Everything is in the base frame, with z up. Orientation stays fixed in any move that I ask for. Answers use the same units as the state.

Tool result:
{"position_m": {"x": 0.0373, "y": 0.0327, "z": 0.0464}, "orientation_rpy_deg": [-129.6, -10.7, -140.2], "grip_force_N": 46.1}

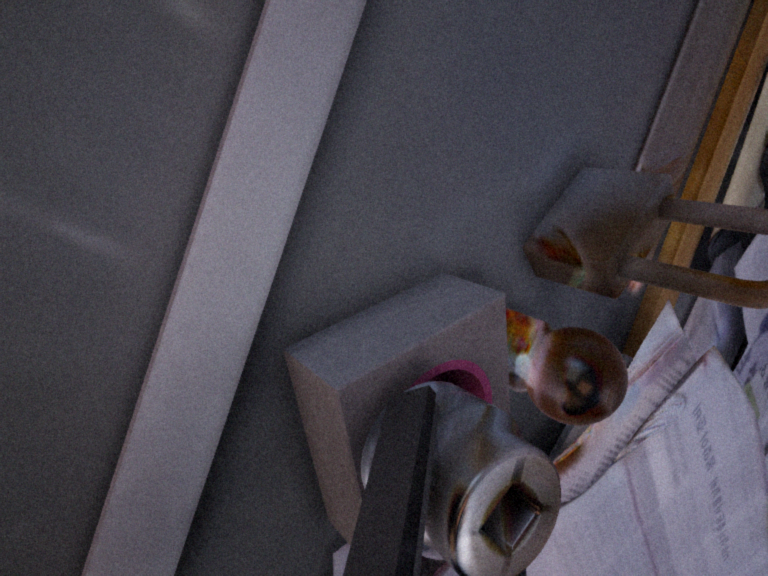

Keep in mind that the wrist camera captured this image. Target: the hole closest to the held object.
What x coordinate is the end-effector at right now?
0.0373 m
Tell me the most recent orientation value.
[-129.6, -10.7, -140.2]
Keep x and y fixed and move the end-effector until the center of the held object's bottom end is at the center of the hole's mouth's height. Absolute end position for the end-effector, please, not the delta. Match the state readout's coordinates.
{"x": 0.0373, "y": 0.0327, "z": 0.0409}
